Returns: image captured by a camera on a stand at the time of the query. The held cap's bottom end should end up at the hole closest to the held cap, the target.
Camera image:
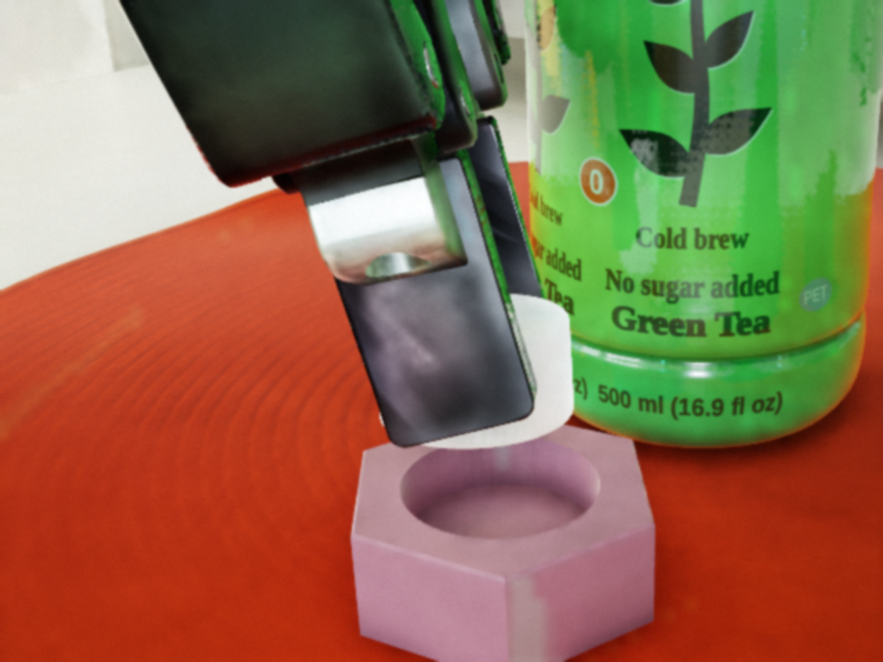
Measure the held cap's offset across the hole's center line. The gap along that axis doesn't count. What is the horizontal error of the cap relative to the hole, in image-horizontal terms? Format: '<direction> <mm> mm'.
left 3.1 mm
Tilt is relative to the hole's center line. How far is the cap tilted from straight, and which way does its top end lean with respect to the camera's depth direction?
7 degrees, top end away from the camera
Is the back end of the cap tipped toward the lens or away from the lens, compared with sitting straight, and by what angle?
Away from the lens, 7°
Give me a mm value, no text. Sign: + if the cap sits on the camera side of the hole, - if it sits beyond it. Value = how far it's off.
-0.9
